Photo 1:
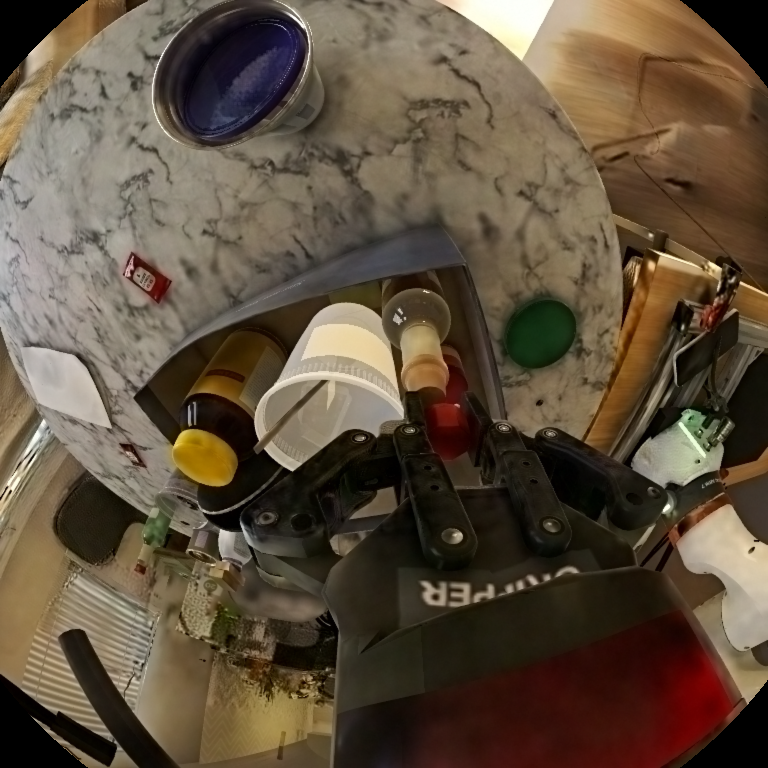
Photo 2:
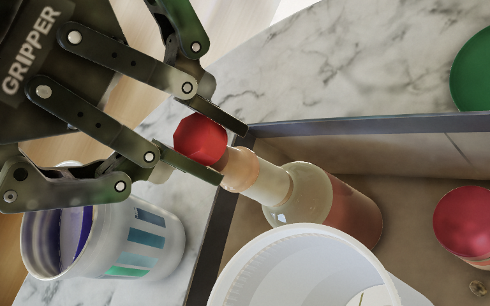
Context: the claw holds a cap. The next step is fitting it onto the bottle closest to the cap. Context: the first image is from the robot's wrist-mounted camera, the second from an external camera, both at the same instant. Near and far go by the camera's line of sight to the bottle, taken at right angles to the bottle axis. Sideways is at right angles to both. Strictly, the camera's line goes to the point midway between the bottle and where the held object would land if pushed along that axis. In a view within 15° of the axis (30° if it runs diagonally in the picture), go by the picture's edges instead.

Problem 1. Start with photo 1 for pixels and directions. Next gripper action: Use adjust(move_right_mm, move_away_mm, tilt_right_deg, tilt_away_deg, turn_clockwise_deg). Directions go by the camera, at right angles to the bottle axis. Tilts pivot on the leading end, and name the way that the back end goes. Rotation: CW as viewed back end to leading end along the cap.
adjust(-4.3, -4.1, -1, 1, 0)
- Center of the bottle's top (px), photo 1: (428, 400)
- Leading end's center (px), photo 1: (441, 422)
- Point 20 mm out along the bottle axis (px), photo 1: (432, 428)
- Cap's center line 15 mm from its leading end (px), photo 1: (445, 444)
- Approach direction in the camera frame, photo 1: [0.01, -0.61, 0.79]
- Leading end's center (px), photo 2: (209, 144)
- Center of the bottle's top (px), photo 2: (215, 158)
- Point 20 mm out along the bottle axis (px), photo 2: (191, 146)
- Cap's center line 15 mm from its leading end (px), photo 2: (190, 134)
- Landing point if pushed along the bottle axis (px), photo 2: (223, 152)
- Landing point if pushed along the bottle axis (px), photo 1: (438, 404)
